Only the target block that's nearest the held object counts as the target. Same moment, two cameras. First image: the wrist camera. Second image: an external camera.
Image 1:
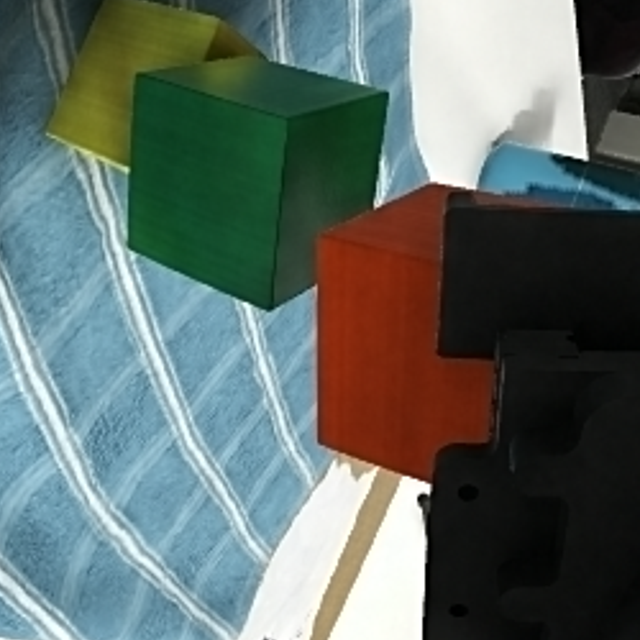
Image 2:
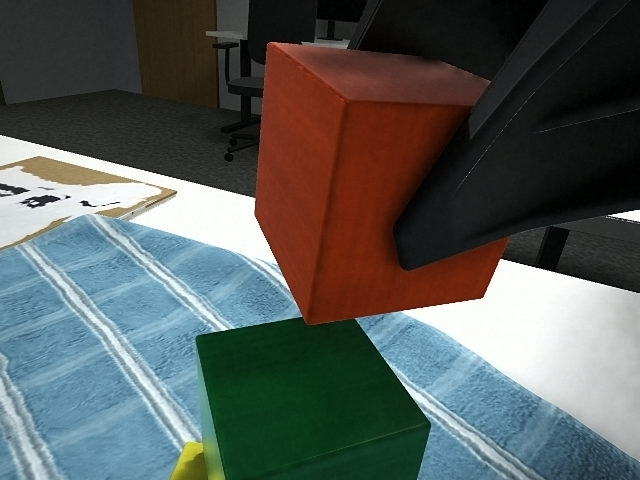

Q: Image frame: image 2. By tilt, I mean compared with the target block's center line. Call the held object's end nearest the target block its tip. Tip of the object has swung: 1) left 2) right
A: 1
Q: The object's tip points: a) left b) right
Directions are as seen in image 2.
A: a
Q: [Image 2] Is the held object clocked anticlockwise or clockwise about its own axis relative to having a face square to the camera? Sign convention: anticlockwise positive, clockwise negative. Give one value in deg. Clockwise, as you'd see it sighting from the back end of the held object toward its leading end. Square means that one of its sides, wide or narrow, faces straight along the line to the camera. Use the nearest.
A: 32
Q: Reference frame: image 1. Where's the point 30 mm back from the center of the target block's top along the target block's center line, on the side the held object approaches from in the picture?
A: (438, 228)
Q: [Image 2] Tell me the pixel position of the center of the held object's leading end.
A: (359, 254)
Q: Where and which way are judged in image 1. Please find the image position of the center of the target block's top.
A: (333, 196)
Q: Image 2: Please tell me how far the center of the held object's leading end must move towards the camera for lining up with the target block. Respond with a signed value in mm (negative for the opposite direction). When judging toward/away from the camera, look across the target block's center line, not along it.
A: 22
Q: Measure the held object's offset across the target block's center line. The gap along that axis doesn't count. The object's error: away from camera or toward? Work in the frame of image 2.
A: Away from the camera.
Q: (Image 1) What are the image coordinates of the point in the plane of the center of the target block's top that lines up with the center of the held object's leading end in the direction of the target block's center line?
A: (283, 272)
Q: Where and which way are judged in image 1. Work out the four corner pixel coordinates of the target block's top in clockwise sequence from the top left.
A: (287, 118), (391, 90), (369, 255), (270, 315)
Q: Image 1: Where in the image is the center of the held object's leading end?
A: (376, 306)
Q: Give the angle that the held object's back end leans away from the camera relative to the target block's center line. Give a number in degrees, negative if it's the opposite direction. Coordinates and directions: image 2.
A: -4
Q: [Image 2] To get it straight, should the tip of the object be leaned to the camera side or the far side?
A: Lean it 4° to the camera side.
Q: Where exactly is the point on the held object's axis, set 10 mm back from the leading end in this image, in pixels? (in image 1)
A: (414, 317)
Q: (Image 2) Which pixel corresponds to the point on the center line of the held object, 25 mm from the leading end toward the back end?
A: (378, 174)
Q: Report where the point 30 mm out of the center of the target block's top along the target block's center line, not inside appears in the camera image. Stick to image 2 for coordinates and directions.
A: (309, 280)
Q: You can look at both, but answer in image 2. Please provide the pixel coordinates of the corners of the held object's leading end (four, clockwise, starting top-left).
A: (253, 215), (393, 208), (484, 300), (306, 327)
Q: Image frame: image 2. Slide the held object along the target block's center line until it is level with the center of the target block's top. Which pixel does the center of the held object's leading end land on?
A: (350, 327)
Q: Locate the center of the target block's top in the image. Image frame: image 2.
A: (302, 374)
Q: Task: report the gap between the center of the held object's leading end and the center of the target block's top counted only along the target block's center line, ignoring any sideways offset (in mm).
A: 26
